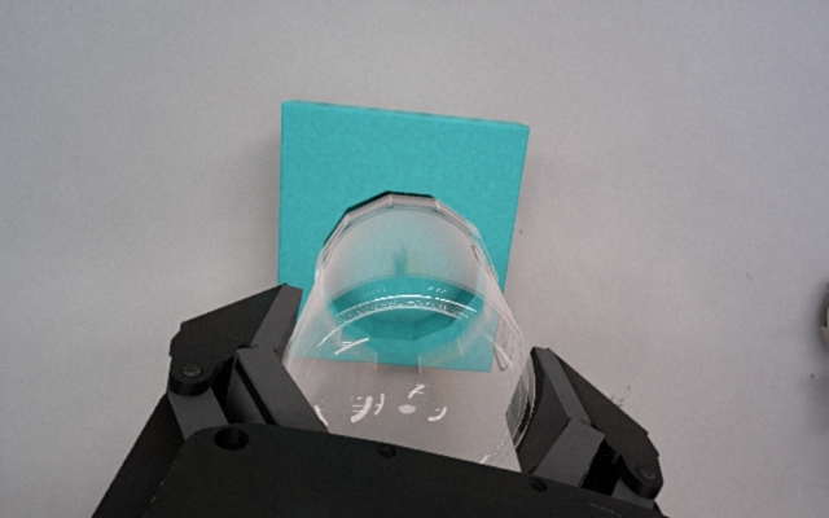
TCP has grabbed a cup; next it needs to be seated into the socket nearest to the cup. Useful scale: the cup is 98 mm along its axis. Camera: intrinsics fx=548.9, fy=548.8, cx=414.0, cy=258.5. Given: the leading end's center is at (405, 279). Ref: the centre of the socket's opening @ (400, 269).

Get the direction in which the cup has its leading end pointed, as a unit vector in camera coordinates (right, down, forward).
[-0.02, -0.31, 0.95]
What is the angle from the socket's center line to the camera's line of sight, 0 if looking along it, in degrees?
19.3
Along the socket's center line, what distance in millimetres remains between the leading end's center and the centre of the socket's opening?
23.3 mm
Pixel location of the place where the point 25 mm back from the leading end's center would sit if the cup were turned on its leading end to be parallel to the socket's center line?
(405, 301)
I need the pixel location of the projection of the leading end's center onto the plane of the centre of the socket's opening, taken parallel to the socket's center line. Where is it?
(405, 262)
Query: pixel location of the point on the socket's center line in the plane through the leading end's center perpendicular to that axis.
(400, 286)
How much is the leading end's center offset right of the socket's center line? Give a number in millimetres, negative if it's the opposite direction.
2.2
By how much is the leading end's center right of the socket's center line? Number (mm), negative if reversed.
2.2
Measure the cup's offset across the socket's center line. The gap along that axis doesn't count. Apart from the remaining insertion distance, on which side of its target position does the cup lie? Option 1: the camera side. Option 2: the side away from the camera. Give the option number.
1
